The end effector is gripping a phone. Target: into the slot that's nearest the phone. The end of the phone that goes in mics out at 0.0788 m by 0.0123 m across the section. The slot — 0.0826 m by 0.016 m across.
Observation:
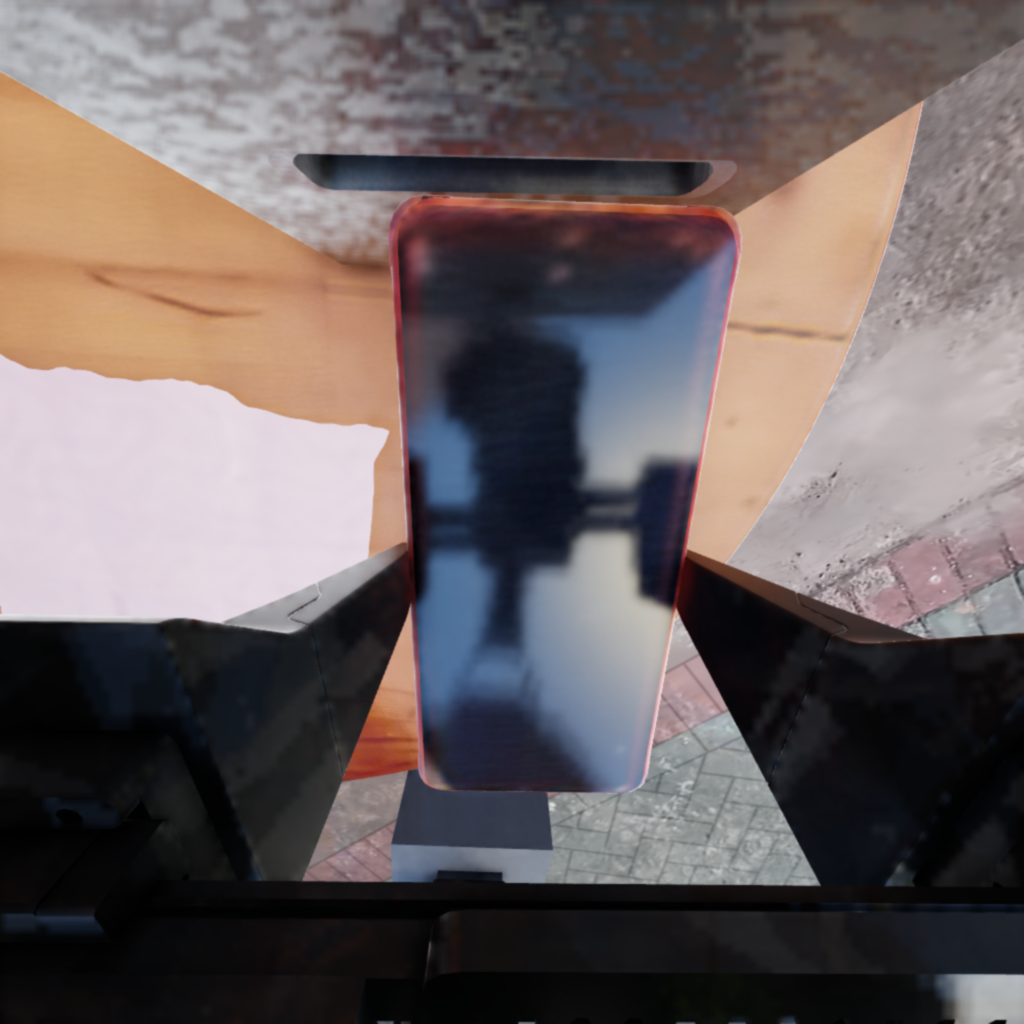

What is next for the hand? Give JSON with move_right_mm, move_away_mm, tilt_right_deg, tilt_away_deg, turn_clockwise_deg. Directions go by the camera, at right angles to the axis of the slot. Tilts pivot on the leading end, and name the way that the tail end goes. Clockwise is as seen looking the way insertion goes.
{"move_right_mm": -13.1, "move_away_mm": -6.5, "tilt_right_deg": 1, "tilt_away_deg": 6, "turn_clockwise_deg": 1}
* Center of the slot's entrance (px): [506, 177]
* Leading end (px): [567, 206]
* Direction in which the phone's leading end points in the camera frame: [0.03, -0.96, -0.29]
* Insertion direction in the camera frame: [0.01, -0.92, -0.39]
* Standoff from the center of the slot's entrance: 3.0 mm
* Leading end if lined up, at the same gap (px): [506, 195]
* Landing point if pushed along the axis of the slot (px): [568, 189]
